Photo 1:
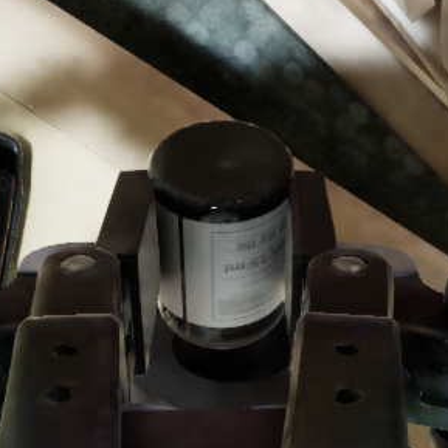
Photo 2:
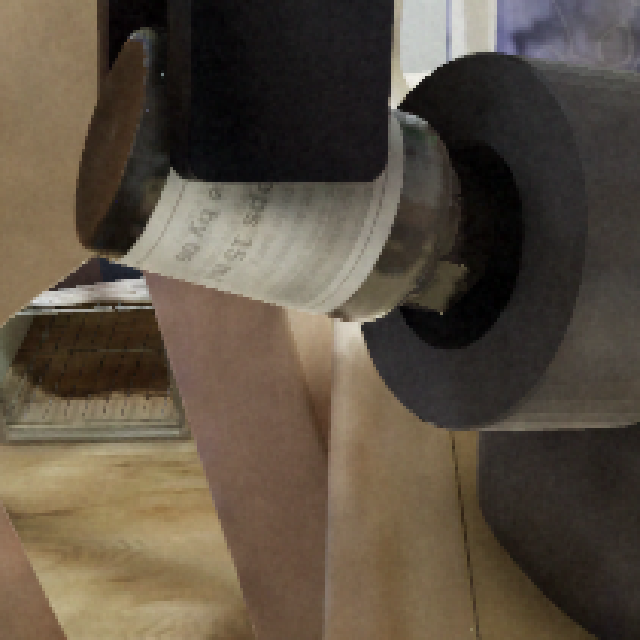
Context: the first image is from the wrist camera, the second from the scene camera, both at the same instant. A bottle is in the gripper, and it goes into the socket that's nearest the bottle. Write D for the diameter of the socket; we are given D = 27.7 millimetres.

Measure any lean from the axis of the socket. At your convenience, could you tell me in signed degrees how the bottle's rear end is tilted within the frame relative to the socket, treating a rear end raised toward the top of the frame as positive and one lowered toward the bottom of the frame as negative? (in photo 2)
+12.0°
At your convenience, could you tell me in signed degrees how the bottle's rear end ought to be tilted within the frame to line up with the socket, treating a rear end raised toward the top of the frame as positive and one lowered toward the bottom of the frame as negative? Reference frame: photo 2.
-12.0°
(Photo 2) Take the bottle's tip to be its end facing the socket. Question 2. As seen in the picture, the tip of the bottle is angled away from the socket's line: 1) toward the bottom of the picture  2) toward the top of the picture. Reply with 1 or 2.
1
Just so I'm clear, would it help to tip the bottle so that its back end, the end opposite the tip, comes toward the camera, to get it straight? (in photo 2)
Yes
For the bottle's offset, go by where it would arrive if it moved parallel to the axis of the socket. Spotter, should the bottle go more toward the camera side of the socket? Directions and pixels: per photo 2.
No
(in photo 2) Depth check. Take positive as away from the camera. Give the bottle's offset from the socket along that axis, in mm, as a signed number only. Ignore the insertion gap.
-3.1
